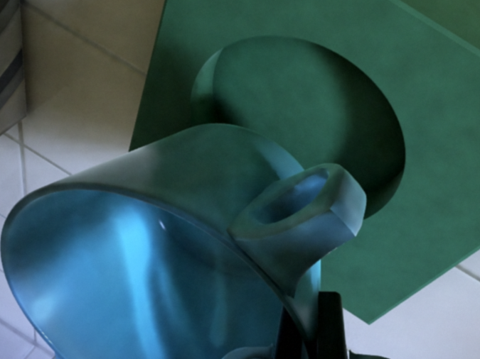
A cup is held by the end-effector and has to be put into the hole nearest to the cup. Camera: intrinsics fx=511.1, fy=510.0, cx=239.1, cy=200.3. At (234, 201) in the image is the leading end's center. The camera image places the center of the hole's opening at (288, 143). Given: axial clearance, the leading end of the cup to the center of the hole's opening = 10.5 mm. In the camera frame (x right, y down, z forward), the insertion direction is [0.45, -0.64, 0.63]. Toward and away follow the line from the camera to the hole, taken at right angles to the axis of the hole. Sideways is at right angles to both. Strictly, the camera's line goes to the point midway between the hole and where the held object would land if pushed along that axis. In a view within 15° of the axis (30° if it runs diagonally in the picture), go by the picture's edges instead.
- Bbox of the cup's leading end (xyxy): [156, 121, 322, 268]
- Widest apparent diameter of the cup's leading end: 177 px
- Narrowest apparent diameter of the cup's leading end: 132 px
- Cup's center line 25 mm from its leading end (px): (207, 242)
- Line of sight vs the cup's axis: 42°
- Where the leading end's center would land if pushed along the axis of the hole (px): (247, 183)
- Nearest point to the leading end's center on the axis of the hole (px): (276, 161)
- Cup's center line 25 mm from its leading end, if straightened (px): (201, 247)
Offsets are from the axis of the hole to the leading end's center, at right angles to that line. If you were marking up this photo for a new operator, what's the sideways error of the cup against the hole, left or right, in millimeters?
Left, 4.0 mm
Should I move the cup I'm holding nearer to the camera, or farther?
I should move it nearer.
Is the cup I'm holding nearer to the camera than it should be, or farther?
It's farther than it should be.
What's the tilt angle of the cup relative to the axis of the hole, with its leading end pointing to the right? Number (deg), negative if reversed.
-1
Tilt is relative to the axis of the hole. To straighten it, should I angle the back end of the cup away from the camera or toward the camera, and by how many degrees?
Away from the camera, 9 degrees
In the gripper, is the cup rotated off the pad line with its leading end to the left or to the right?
Right
